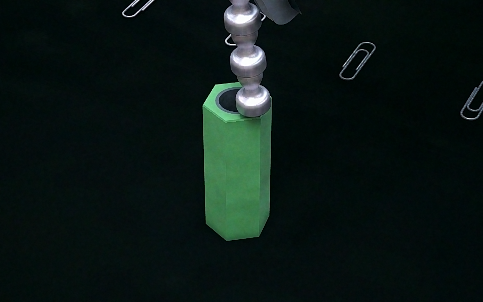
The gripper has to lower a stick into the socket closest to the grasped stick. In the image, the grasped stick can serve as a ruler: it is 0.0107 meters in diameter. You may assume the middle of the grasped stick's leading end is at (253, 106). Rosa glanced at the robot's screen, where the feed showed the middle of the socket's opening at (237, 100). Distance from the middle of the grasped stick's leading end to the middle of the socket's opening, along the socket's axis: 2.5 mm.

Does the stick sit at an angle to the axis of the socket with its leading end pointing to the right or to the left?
right
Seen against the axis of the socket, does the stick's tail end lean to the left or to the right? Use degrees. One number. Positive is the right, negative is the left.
-6
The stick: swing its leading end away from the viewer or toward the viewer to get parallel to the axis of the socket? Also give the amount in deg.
toward, 4°
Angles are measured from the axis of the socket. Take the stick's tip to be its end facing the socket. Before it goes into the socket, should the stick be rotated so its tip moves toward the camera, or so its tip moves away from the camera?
It should be rotated so its tip moves toward the camera.
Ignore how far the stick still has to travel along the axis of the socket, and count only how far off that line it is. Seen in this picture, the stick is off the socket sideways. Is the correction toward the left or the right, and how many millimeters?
Toward the left, 5.1 mm
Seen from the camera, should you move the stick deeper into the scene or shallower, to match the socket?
Deeper
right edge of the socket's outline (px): (256, 100)
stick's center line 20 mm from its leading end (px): (247, 56)
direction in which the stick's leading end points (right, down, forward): [0.10, 0.71, 0.69]
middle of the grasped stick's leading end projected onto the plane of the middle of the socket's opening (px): (253, 112)
